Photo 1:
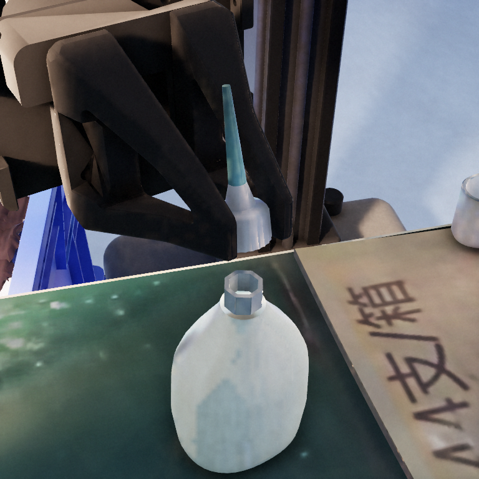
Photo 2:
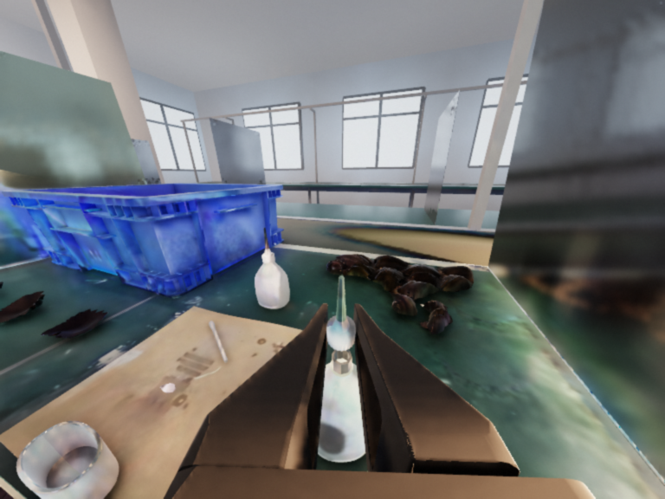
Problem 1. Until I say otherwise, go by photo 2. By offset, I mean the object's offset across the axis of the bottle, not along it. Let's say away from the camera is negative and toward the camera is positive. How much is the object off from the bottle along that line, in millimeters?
+2 mm
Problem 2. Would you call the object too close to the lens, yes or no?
Yes
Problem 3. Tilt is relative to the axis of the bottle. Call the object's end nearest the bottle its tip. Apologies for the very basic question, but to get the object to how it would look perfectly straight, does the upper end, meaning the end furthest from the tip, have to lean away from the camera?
Yes
